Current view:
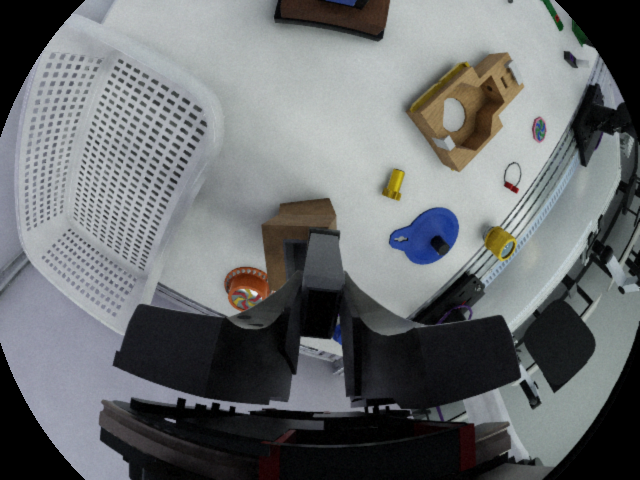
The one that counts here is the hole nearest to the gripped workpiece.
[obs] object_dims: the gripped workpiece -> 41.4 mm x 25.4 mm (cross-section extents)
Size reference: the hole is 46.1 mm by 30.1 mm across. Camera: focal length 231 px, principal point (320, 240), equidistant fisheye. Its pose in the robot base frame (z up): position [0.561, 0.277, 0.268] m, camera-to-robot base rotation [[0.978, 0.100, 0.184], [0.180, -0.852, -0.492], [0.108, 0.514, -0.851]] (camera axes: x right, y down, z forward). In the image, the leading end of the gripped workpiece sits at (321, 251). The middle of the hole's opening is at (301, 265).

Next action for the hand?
Swing the gripped workpiece's rear end 12° left, pivoting on its leading end. Turn it 8° counterclockwise, as seen from its rear end. Shift the gripped workpiece 21.7 mm left and 21.3 mm down in the image. Then slide it straight in.

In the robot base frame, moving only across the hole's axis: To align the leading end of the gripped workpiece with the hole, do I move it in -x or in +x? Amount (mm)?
-x, 16.7 mm

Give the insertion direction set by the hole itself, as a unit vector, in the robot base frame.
[0.35, -0.13, -0.93]

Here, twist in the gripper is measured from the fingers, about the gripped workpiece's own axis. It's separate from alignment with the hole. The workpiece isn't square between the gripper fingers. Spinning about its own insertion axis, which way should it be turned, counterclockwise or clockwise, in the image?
counterclockwise

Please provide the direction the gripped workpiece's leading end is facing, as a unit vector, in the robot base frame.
[0.16, -0.19, -0.97]

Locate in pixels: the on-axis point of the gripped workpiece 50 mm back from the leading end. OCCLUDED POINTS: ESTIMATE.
(320, 279)

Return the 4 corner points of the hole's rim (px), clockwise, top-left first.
(285, 242), (316, 243), (317, 288), (288, 285)

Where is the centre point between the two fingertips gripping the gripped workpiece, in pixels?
(321, 268)

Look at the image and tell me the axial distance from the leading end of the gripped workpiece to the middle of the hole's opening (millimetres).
11.7 mm

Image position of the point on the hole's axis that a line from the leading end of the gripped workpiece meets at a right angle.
(298, 271)

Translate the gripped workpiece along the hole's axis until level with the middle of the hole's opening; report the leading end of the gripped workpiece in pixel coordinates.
(324, 246)

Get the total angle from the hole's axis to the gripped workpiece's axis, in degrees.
12°
